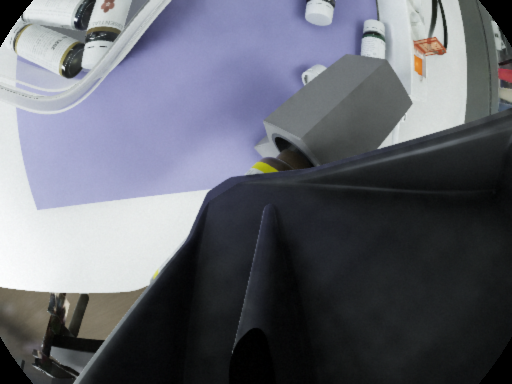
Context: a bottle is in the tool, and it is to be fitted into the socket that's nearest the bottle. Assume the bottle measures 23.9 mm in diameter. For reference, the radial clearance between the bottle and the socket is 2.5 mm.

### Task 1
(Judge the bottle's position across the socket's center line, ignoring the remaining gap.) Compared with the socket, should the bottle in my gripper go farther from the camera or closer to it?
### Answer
It should go farther from the camera.

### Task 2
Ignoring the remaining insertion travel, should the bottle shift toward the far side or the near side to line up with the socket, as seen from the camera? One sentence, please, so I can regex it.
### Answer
It should shift toward the far side.

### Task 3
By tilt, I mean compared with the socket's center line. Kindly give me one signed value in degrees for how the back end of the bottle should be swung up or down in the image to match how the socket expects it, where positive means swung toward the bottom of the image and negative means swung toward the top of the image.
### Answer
-4°

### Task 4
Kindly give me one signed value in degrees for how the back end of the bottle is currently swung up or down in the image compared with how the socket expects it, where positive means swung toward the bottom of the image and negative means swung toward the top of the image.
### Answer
+4°

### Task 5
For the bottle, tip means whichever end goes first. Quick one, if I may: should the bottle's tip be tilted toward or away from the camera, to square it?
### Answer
Toward

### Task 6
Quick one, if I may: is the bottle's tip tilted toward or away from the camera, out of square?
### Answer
Away
